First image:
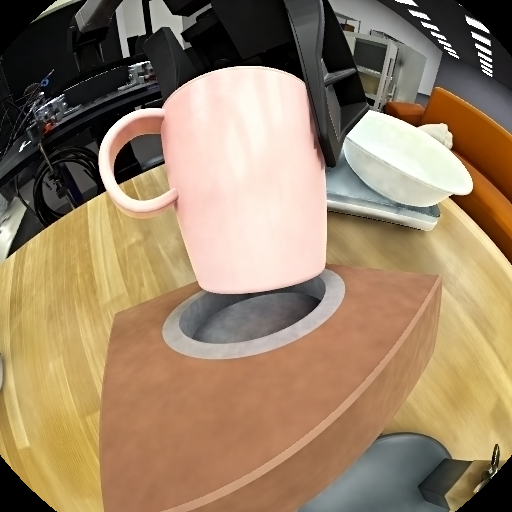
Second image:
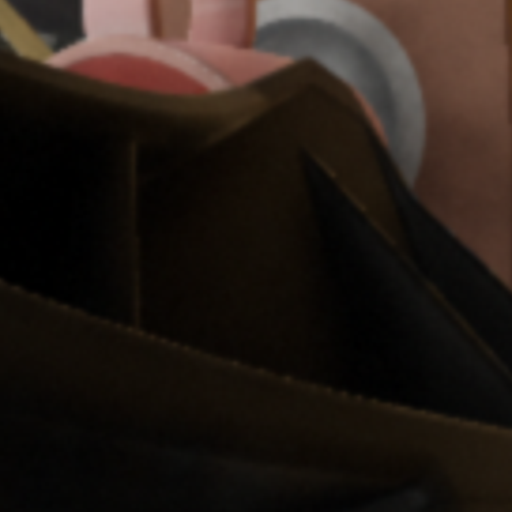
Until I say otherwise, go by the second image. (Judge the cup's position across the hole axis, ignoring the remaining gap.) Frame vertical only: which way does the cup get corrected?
Toward the top
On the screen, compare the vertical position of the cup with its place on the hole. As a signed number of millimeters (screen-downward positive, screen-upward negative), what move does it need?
-9 mm
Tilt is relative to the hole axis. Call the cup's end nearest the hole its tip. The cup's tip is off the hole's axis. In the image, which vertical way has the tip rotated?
Up
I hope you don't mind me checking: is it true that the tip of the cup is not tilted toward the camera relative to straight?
Yes
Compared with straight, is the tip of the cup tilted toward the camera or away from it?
The tip is tilted 3° away from the camera.
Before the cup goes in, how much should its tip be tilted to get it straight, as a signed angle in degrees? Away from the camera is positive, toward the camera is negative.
-3°
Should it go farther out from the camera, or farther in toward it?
Farther out from the camera, 3 mm.
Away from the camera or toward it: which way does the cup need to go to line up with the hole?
away
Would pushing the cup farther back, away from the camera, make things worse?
No
